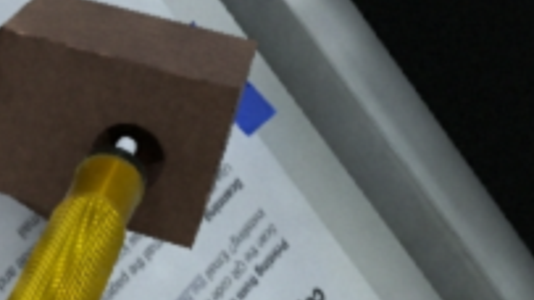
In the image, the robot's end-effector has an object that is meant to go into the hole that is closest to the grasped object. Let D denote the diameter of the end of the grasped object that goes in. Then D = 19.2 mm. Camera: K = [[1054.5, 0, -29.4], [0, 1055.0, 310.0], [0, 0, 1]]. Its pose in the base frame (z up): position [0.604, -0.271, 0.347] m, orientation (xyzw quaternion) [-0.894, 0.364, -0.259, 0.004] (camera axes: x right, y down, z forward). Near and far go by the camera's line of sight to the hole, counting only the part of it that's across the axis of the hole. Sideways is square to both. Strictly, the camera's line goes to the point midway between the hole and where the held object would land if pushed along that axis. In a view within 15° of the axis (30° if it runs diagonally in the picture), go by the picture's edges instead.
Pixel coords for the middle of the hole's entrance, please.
(127, 159)
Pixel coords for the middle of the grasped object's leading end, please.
(126, 145)
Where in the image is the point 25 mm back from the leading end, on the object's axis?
(106, 188)
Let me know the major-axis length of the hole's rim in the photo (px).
75
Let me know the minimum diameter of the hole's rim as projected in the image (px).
69
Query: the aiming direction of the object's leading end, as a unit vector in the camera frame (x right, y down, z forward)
[0.33, -0.59, 0.74]
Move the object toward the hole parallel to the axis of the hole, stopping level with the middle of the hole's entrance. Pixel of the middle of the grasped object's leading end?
(133, 133)
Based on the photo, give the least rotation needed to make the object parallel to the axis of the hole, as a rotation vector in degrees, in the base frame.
[-2, 5, -4]
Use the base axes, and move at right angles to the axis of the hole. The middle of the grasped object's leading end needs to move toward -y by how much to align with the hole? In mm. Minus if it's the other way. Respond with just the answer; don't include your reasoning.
5
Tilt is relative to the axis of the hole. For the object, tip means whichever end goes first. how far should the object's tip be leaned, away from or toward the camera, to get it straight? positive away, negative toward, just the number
+6°
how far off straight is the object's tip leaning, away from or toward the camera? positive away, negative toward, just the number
-6°
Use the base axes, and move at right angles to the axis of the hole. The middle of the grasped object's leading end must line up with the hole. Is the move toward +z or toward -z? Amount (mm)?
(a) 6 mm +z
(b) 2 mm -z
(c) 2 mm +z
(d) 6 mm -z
d
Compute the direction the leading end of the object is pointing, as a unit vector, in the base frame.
[0.93, 0.08, -0.37]
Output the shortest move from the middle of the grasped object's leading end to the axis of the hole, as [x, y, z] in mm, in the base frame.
[-3.1, -5.2, -6.2]
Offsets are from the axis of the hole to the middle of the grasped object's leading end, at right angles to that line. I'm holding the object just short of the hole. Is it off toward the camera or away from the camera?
It's off toward the camera.
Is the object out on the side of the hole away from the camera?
No
